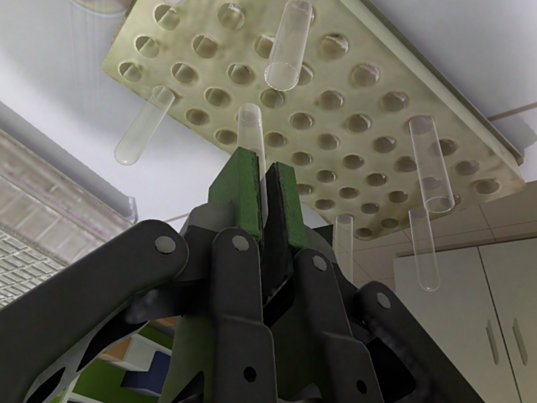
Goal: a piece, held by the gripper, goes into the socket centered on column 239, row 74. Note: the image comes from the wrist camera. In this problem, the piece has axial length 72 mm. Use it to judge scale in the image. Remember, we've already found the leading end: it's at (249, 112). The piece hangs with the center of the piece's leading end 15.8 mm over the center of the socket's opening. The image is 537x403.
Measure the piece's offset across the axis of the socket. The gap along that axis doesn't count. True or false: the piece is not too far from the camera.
False
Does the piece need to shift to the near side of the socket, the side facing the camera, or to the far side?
near
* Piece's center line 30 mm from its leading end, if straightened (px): (234, 156)
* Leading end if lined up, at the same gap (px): (231, 92)
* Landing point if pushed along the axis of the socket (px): (255, 93)
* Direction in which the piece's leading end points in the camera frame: [-0.06, -0.60, 0.80]
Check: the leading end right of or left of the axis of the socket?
Right
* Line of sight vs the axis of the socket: 36°
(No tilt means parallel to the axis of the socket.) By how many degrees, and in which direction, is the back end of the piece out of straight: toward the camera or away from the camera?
12°, toward the camera
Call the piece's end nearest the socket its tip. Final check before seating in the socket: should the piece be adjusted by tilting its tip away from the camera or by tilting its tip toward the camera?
It should be adjusted by tilting its tip 12° toward the camera.
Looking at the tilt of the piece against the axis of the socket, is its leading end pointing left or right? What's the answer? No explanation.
Left
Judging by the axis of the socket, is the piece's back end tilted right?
Yes
